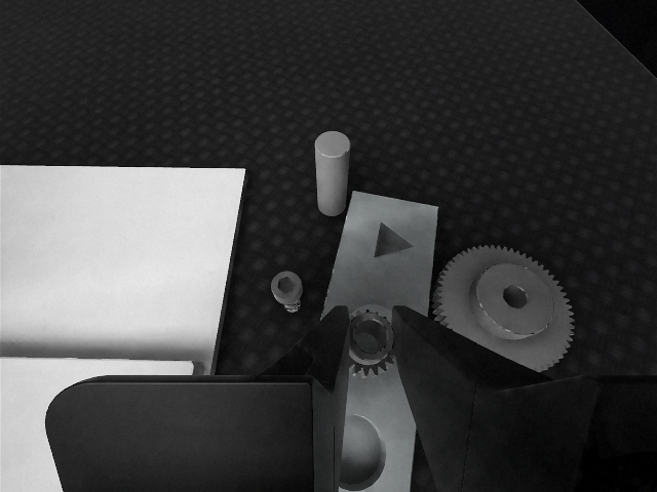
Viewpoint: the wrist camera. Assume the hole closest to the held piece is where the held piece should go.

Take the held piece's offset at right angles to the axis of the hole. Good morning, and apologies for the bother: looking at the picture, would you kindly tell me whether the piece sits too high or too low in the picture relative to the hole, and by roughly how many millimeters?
Too low, by 8.5 mm

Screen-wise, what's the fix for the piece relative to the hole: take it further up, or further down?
Take it further up on the screen.

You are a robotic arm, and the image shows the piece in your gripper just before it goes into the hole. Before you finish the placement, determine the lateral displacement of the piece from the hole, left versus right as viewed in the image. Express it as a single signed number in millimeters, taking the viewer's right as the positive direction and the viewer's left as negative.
-6.0 mm

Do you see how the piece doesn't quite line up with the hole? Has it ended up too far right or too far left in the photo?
It's ended up too far left.

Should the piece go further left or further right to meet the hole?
right
